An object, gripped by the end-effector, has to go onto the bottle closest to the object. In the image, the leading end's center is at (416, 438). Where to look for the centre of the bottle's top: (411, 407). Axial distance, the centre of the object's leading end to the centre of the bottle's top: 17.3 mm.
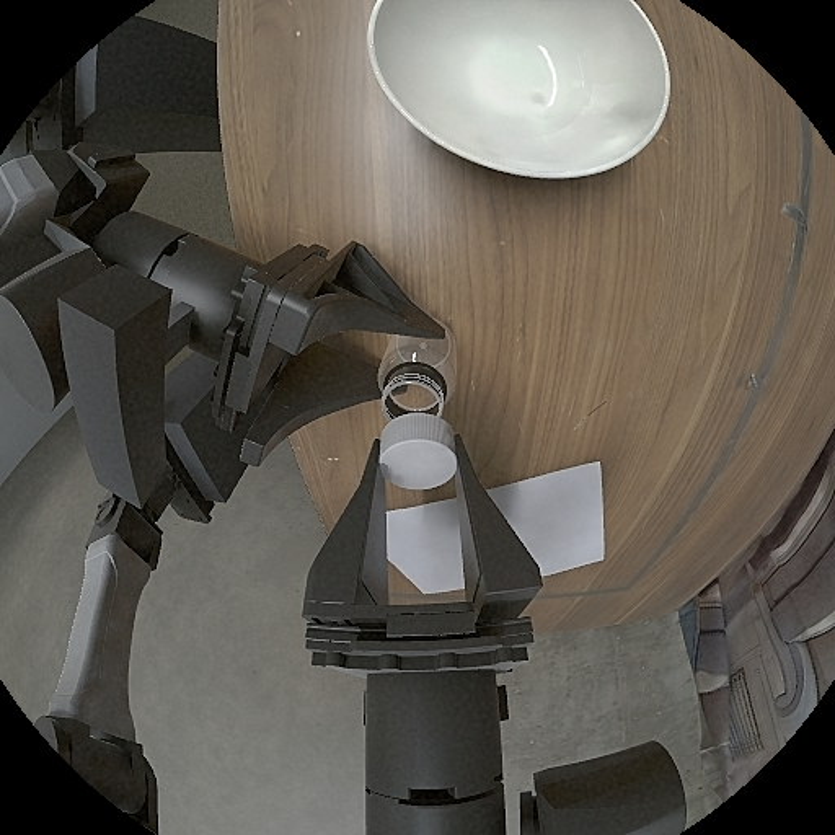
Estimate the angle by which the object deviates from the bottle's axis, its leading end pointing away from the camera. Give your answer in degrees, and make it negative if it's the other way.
-5
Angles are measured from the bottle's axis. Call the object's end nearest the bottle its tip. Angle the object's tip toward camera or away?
away
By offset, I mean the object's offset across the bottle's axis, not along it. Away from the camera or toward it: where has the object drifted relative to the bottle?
Away from it
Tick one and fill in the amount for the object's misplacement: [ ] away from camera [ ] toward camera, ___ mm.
Away from camera, 5.6 mm
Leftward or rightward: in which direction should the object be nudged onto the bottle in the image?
Leftward
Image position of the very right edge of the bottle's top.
(442, 413)
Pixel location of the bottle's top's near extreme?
(415, 381)
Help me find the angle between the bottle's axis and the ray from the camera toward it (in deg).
36
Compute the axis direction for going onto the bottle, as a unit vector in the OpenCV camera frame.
[0.10, -0.60, 0.79]
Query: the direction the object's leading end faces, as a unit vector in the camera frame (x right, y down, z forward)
[-0.01, -0.68, 0.74]
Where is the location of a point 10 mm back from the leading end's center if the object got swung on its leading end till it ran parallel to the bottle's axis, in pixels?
(414, 452)
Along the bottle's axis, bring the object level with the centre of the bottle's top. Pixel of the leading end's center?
(419, 417)
